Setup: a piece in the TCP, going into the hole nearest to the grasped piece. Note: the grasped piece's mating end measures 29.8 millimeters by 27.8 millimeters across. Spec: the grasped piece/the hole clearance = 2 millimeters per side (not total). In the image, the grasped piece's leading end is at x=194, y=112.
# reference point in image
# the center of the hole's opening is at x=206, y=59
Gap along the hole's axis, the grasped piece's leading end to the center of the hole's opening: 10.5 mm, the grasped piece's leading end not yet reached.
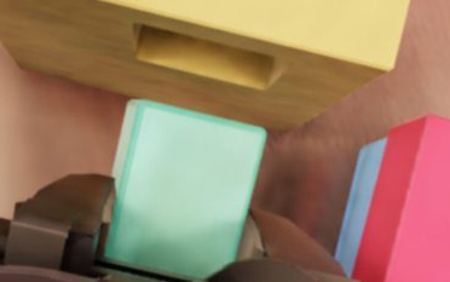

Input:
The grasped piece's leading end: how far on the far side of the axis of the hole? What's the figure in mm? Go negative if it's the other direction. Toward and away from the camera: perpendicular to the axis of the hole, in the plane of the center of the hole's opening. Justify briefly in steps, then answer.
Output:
Leading end at x=194, y=112, hole at x=206, y=59
Gap along the axis ≈ 10.5 mm
Pushed straight in, it lands at x=204, y=68
Its miss has a component of 8.9 px to the far side
Scale that way ≈ 1.05 px/mm
Offset = 8.9 / 1.05 = 8.5 mm
=> 8.5
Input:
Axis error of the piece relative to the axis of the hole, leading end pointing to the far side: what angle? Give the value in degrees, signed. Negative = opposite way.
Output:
-9
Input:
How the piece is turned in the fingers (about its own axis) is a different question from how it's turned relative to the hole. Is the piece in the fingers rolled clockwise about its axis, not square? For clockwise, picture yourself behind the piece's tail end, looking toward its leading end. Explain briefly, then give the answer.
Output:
Across its leading end, its midline runs from x=133, y=97 to x=253, y=126
Square in the fingers, that would run from x=133, y=97 to x=255, y=126
So it's rolled about 8° clockwise
=> Yes
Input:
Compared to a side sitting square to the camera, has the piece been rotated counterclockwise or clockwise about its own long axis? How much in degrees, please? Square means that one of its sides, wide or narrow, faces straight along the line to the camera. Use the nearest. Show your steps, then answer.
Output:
Across its leading end, its midline runs from x=133, y=97 to x=253, y=126
Square to the camera, that would run from x=133, y=97 to x=255, y=126
So it's rolled about 11° clockwise
=> Clockwise, 11 deg
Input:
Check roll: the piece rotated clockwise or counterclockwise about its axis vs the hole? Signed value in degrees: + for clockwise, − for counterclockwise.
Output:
8
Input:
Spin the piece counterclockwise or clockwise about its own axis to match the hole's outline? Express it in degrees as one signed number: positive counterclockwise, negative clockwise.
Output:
8
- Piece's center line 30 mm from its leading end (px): x=164, y=234
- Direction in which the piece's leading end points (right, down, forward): [0.23, -0.96, -0.17]
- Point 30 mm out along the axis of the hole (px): x=174, y=190
